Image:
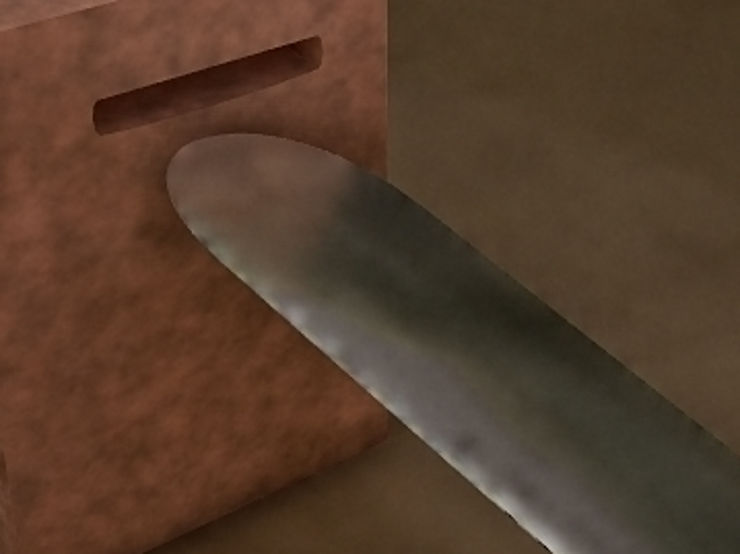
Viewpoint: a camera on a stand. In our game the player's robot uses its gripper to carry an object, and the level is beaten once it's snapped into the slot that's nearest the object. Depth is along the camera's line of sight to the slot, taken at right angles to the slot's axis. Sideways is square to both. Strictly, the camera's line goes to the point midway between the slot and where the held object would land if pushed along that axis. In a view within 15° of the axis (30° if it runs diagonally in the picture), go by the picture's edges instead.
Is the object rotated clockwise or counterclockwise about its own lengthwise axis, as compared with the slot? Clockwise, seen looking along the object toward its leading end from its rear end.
Clockwise
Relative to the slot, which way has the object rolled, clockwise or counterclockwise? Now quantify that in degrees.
12.8° clockwise
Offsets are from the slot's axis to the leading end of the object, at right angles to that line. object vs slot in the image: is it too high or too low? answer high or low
low
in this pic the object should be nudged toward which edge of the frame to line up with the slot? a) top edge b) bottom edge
a
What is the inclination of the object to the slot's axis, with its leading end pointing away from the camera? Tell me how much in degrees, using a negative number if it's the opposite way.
-9.7
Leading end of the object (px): (212, 138)
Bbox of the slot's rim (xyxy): [92, 35, 322, 135]
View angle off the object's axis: 50.0°
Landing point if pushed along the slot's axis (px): (198, 126)
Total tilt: 9.7°
